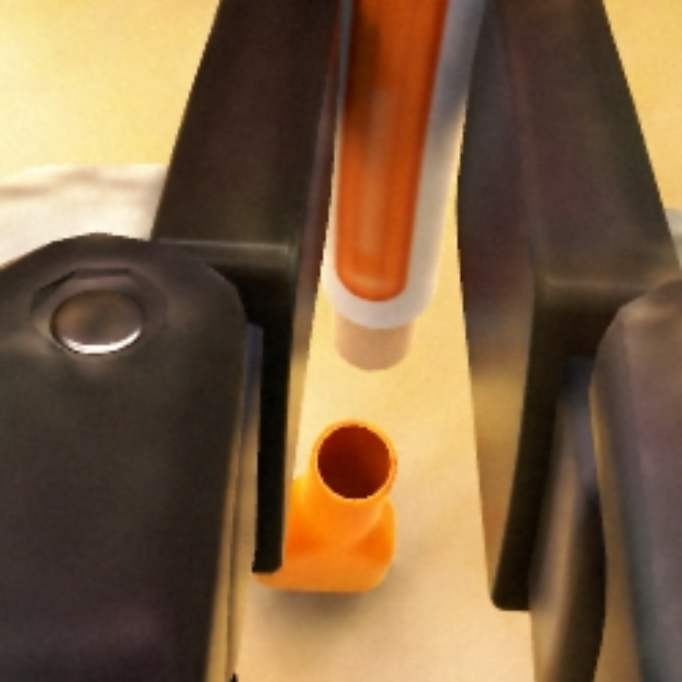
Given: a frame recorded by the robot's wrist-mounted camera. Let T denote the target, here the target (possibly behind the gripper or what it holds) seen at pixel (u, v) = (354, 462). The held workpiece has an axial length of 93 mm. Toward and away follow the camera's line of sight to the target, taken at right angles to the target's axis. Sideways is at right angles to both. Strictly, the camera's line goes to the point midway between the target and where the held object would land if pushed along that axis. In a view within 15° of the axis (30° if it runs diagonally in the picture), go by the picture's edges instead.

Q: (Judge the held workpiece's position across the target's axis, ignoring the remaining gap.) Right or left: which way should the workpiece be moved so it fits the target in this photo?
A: right
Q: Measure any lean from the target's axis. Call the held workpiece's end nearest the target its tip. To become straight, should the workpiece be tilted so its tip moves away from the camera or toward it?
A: It should be tilted so its tip moves away from the camera.
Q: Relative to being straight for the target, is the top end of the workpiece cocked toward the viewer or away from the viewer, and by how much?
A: Away from the viewer, 2°
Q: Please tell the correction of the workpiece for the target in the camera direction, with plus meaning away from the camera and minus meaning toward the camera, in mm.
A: +2 mm
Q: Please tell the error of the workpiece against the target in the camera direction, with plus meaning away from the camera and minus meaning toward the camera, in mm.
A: -2 mm
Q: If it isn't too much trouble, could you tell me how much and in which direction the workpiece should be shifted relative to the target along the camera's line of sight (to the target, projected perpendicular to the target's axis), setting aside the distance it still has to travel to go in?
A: 2 mm away from the camera
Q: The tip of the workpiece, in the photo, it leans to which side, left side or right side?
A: right
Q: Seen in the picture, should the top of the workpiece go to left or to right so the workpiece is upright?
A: right
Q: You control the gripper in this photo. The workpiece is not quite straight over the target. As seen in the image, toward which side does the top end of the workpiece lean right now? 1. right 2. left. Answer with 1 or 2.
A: 2
